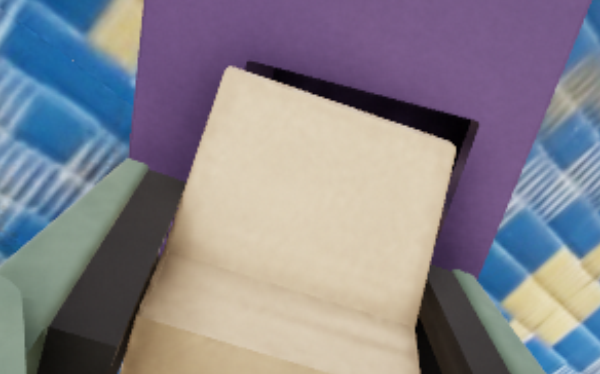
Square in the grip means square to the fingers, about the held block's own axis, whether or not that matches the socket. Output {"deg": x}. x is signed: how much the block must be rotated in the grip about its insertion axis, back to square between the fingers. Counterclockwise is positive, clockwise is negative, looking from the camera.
{"deg": -2}

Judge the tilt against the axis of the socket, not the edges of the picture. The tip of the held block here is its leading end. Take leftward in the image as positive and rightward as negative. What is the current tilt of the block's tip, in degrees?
16°

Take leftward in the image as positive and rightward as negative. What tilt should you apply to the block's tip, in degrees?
-16°

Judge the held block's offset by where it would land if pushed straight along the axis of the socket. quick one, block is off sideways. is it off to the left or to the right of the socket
to the left

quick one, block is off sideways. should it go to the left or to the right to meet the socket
to the right

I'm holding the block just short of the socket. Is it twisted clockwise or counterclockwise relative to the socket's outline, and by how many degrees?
Clockwise, 7 degrees.
